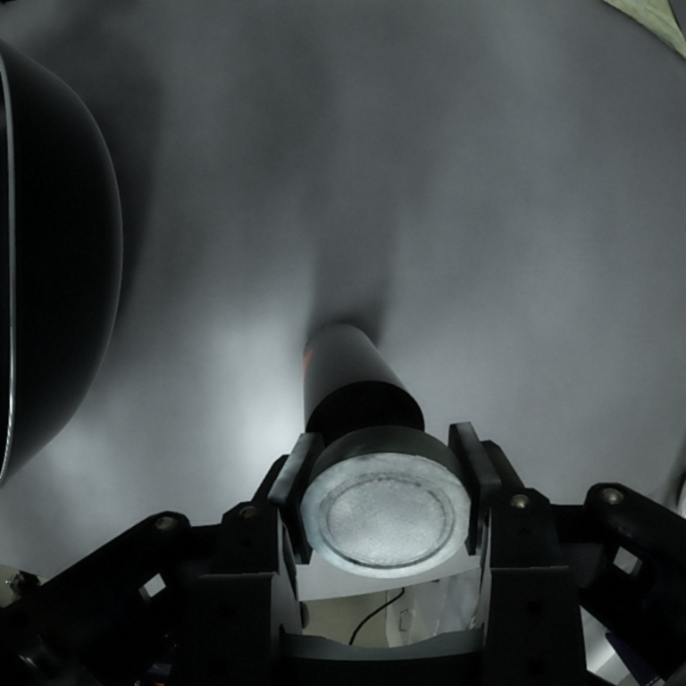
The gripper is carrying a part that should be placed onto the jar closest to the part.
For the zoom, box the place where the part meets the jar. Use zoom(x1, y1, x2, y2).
zoom(210, 270, 510, 570)
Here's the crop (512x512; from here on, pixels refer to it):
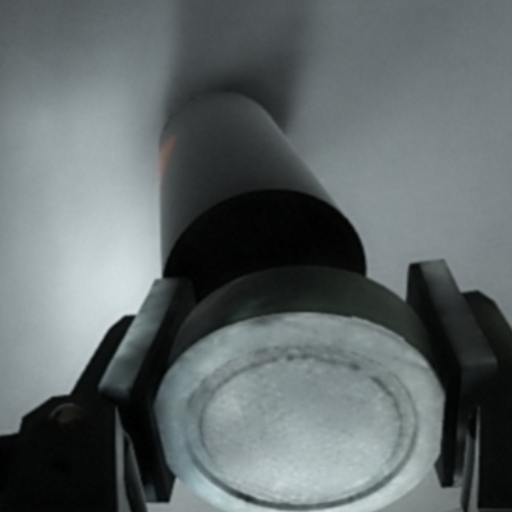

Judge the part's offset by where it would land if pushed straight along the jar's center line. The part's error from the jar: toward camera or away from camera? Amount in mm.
Away from camera, 0.6 mm.

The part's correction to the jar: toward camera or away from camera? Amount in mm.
Toward camera, 0.6 mm.

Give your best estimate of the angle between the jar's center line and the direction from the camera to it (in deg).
32°

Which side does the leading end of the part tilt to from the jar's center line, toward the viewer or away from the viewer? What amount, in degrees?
away, 5°

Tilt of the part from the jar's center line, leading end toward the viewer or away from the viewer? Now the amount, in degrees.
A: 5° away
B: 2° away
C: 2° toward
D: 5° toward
A

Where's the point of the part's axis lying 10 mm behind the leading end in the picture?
[300, 424]

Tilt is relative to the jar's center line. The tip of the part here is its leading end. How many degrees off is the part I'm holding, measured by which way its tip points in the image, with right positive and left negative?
13°

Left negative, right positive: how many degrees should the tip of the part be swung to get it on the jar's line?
-13°

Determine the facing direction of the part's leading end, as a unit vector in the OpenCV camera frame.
[0.12, -0.25, 0.96]

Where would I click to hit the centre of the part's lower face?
[302, 380]

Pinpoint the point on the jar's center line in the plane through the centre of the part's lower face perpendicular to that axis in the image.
[299, 378]

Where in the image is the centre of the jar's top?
[266, 286]

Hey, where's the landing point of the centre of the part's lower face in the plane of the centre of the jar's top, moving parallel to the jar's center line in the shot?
[268, 288]
